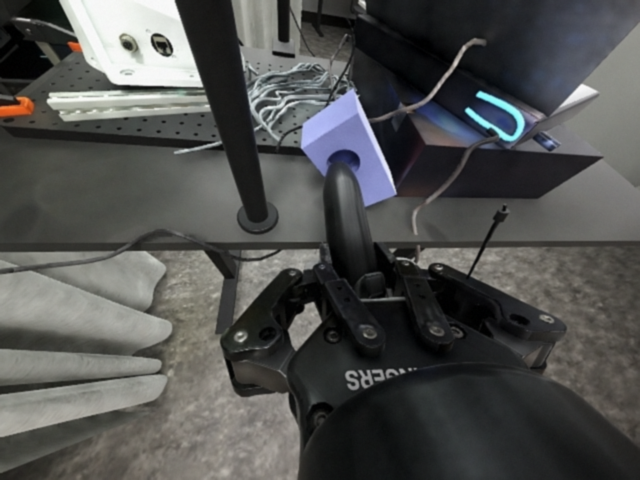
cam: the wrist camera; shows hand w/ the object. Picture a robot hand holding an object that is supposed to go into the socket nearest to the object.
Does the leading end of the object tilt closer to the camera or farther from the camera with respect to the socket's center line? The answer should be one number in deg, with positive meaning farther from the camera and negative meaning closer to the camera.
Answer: -2
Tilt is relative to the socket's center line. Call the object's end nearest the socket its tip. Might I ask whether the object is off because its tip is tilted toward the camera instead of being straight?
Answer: Yes
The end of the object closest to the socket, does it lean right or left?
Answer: It leans left.
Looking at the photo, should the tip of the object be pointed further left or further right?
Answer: It should be pointed further right.
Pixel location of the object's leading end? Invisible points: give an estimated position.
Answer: (338, 169)
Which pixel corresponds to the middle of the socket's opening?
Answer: (343, 164)
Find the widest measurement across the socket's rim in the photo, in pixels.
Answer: 34
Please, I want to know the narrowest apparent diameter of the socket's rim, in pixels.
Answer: 28
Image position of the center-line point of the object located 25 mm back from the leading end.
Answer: (340, 186)
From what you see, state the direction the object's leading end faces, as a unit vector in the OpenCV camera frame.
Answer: [-0.06, -0.86, 0.50]
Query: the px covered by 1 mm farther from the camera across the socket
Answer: 0.7
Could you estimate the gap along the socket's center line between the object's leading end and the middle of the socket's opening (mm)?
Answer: 7.7
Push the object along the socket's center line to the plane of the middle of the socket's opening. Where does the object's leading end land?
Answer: (337, 165)
